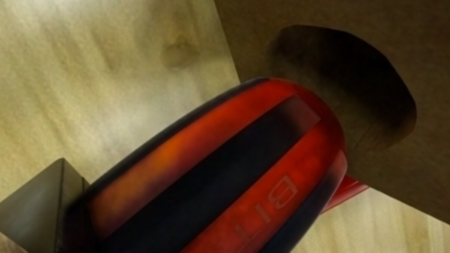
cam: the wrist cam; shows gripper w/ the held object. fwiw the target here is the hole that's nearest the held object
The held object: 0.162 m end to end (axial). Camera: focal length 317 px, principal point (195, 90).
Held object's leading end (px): (313, 109)
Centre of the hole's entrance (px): (327, 92)
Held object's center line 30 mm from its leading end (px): (194, 213)
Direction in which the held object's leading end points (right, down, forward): [0.77, -0.61, 0.16]
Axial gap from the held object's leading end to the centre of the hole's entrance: 5 mm
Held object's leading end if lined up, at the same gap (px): (313, 108)
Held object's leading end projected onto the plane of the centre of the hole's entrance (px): (327, 93)
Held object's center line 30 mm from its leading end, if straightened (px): (210, 228)
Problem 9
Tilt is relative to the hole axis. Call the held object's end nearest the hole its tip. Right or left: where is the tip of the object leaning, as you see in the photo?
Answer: right
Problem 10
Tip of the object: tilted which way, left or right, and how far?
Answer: 7.1° to the right
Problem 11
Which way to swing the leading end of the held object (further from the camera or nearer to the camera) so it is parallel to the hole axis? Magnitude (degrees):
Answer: Further, 11.8 degrees
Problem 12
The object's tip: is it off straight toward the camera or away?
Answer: Toward, by 11.8°.
